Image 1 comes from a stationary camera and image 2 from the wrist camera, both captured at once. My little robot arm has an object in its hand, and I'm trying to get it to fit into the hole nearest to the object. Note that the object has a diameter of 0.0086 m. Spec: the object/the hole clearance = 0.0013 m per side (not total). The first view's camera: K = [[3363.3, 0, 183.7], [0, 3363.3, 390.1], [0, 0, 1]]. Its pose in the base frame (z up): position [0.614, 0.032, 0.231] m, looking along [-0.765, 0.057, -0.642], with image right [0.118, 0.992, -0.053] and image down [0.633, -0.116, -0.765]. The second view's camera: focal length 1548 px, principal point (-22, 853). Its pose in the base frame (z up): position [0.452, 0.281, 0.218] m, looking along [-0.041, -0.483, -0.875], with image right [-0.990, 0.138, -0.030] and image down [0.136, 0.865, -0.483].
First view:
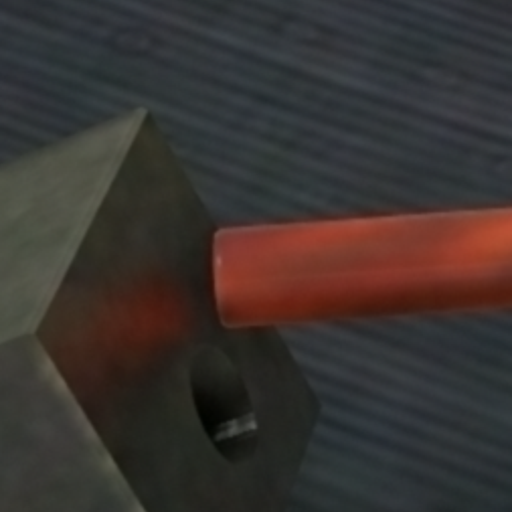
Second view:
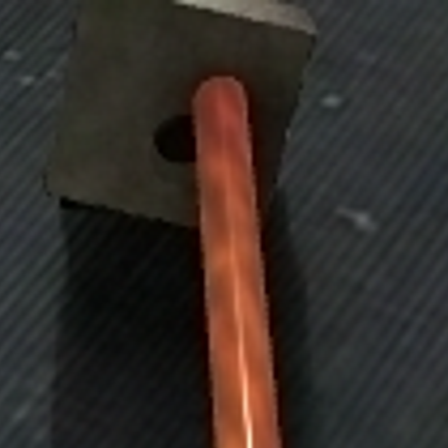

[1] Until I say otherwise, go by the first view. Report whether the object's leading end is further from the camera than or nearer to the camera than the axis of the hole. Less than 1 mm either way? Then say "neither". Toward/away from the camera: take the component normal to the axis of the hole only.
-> neither

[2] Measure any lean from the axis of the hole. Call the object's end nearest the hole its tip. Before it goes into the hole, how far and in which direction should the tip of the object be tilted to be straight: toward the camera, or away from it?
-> 18° away from the camera

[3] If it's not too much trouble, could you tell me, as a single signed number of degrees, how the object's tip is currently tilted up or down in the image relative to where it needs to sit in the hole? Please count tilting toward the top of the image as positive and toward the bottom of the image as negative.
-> +16°

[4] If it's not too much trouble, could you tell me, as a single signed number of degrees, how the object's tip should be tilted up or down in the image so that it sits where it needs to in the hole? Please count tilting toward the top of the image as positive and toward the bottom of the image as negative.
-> -16°
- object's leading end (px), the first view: (219, 278)
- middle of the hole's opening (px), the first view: (223, 404)
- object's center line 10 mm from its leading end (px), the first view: (334, 270)
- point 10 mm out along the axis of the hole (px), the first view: (322, 368)
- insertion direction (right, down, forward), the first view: [-0.85, 0.31, 0.43]
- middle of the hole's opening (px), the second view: (180, 150)
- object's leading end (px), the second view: (219, 99)
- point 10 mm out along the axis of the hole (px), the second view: (179, 160)
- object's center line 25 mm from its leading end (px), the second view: (226, 188)
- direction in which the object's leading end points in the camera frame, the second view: [0.04, -0.83, 0.55]
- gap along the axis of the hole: 4 mm
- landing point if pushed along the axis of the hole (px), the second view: (219, 96)
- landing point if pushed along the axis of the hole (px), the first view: (181, 292)

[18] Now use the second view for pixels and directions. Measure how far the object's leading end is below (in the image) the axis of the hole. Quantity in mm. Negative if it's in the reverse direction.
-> -9

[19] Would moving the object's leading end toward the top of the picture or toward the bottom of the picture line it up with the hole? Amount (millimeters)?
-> 9 mm down
